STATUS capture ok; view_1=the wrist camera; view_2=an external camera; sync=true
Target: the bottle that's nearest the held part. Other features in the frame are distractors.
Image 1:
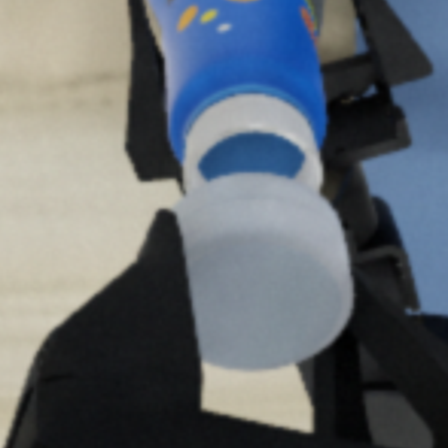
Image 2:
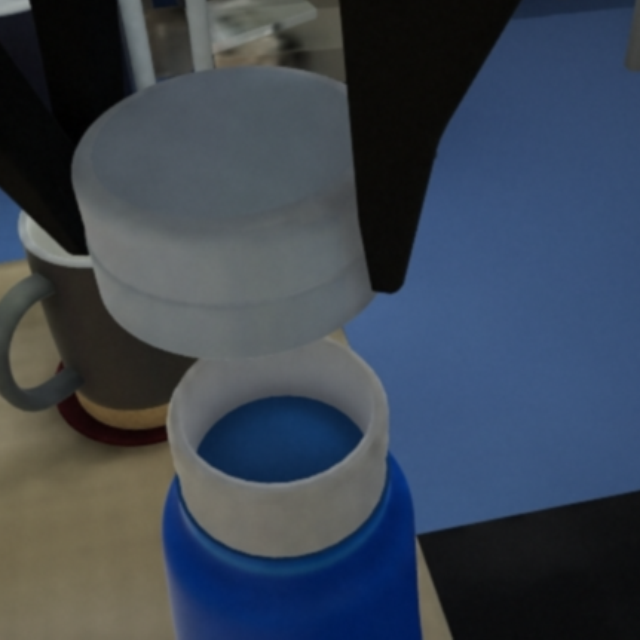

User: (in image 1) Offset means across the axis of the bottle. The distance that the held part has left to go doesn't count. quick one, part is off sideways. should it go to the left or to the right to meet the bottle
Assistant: to the right
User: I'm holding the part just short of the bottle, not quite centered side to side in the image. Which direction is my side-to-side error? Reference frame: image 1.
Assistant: Leftward.
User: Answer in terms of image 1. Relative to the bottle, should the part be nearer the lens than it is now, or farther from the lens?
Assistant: Farther
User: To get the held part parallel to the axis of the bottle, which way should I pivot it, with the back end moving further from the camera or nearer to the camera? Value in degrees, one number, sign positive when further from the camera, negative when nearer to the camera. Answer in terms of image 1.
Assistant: -1
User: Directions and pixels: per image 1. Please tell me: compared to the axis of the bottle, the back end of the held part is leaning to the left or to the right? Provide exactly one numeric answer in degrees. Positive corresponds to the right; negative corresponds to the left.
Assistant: -1
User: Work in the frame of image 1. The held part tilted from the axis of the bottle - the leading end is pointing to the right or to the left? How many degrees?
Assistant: right, 1°
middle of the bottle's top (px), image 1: (253, 182)
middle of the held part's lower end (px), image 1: (250, 246)
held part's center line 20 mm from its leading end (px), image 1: (255, 309)
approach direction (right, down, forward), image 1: [-0.13, -0.49, 0.86]
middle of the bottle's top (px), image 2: (276, 402)
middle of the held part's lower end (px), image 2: (244, 256)
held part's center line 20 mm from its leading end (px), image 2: (227, 135)
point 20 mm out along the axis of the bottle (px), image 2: (266, 309)
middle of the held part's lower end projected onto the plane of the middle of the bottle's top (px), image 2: (260, 394)
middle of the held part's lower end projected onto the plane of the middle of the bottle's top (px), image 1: (244, 175)
